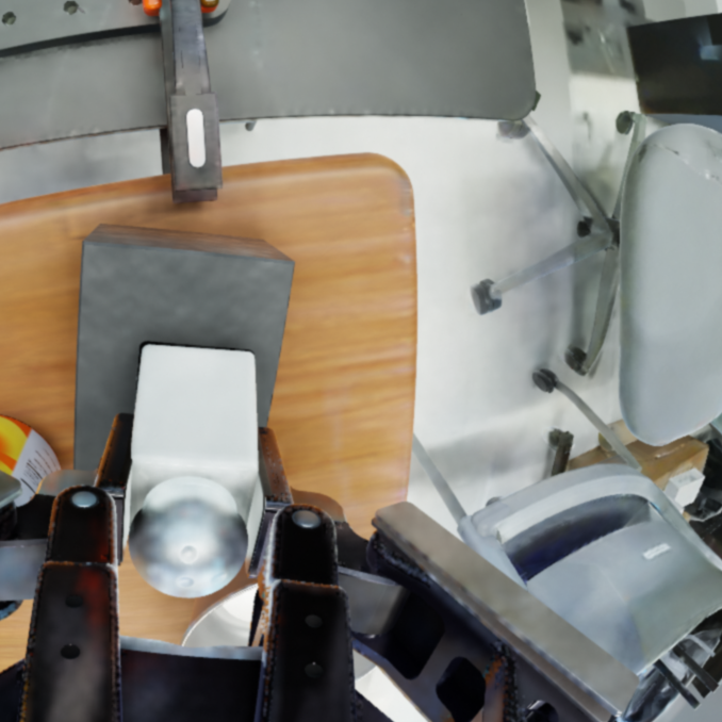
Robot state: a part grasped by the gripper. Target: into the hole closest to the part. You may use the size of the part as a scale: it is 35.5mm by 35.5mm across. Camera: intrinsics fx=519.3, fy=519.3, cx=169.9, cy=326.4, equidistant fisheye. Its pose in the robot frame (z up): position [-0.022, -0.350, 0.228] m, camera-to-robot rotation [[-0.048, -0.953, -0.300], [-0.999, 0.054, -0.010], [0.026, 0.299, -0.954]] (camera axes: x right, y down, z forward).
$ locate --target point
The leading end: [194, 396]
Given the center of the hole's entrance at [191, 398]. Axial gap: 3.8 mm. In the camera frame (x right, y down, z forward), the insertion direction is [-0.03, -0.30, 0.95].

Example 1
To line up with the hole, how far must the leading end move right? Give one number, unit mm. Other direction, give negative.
-1.1
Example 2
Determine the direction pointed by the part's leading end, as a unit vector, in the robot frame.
[0.06, -0.09, -0.99]
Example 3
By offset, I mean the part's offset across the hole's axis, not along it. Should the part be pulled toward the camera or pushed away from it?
pushed
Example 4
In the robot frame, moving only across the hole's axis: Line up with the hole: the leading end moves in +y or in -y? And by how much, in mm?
+y, 0.8 mm
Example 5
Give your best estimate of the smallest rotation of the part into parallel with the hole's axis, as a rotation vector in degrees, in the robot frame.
[5, 3, 0]
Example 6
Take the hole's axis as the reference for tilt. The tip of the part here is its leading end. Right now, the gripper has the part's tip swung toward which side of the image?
Right
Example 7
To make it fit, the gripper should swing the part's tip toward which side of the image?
Left
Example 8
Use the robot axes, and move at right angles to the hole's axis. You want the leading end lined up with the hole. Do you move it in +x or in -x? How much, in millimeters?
-x, 2.5 mm
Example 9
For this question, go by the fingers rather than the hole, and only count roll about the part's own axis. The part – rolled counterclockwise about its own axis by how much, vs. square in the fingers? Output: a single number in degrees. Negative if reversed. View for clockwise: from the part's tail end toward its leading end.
2
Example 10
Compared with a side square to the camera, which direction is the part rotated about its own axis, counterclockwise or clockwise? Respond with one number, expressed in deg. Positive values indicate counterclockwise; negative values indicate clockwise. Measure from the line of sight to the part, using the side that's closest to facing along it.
-2
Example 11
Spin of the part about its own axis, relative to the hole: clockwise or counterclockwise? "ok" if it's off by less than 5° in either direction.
ok
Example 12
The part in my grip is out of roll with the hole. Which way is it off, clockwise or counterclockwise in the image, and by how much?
Counterclockwise, by 3°.
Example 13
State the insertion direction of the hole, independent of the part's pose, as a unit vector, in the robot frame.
[0.00, 0.00, -1.00]
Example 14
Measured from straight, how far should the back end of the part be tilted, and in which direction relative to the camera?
3°, toward the camera
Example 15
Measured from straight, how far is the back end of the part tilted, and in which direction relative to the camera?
3°, away from the camera
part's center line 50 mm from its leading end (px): [190, 493]
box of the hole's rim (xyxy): [131, 340, 255, 449]
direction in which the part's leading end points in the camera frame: [0.06, -0.36, 0.93]
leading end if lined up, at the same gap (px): [192, 403]
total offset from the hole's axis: 2.6 mm
